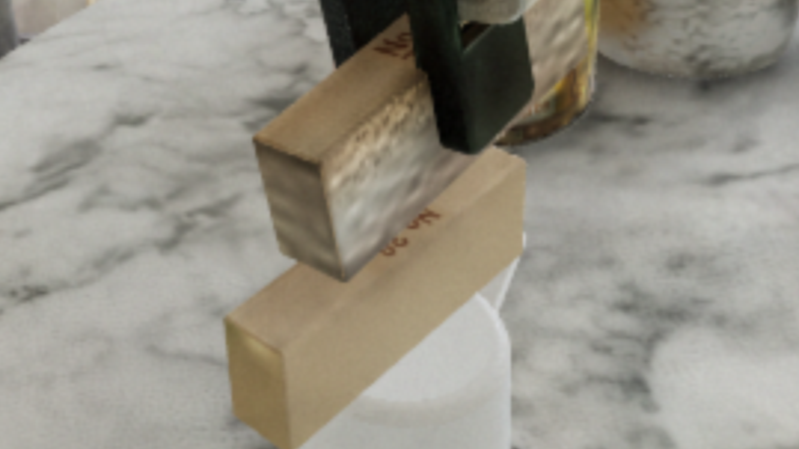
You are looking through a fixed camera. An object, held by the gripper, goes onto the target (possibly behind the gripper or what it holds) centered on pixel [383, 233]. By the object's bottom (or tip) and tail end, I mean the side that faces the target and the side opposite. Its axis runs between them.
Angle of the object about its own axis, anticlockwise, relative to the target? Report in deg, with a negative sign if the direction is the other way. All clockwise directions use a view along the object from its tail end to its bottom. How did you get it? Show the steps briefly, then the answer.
Across its bottom, its midline runs from [408, 137] to [479, 161]
Matched to the target, that would run from [409, 136] to [478, 161]
So it's rolled about 1° anticlockwise
Final answer: 1
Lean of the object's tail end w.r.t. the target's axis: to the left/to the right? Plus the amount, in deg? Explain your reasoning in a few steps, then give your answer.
Bottom at [443, 148]
10 mm back along its center line: [435, 103]
If it were straight, that would be at [443, 102]
The difference has a component of 7.3 px to the left
At about 5.96 px/mm, that's 7.3 / 5.96 = 1.2 mm
Its tail end leans asin(1.2 / 10) = 7° that way, so its bottom points to the right
Final answer: Left, 7 degrees
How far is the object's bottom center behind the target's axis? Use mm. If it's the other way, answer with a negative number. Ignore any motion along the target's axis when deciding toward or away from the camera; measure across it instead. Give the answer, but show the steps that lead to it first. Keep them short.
Bottom at [443, 148], target at [383, 233]
Gap along the axis ≈ 21.7 mm
Pushed straight on, it lands at [442, 243]
Its miss has a component of 7.8 px toward the viewer
Scale that way ≈ 3.39 px/mm
Offset = 7.8 / 3.39 = 2.3 mm
Final answer: -2.3
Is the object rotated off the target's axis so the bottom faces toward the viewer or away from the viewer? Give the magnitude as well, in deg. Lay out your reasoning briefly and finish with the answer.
If it were straight, the object would be seen about 55° from end-on
It's seen about 53° from end-on
Its tail end leans 55 - 53 = 2° toward the viewer, so its bottom points away from the viewer
Final answer: Away, 2 degrees
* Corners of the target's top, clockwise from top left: [217, 316], [465, 132], [531, 159], [282, 358]
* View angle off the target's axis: 51 degrees
